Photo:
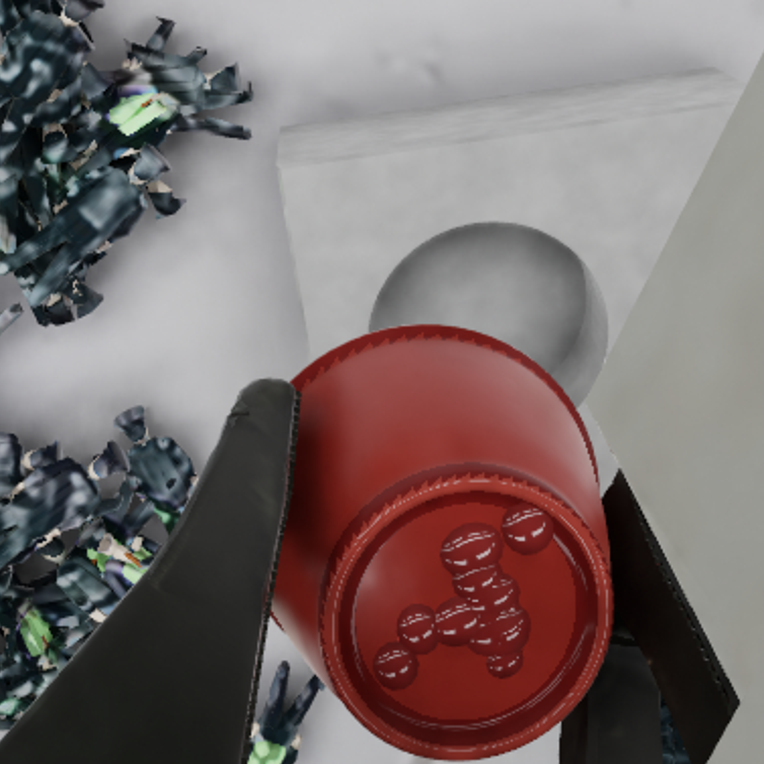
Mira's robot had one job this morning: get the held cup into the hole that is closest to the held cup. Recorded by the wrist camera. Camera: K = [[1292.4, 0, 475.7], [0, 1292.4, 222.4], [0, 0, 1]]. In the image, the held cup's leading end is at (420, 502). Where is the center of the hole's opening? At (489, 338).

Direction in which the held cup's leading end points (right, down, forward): [-0.17, -0.10, 0.98]
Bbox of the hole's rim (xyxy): [368, 221, 607, 449]
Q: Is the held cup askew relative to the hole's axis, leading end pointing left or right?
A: Left
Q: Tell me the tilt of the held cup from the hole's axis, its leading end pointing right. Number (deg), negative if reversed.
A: -6
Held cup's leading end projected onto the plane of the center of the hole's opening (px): (379, 261)
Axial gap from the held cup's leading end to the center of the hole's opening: 86.7 mm
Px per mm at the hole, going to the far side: 5.3
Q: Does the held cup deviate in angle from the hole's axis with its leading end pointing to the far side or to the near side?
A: Far side
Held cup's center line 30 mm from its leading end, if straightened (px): (448, 671)
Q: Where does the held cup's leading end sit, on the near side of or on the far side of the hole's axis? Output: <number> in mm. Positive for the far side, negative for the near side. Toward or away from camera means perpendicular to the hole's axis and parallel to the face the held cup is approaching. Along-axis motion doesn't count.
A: -19.1
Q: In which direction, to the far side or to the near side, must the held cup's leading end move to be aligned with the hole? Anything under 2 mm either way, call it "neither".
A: Far side
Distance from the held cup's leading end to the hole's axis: 24.1 mm
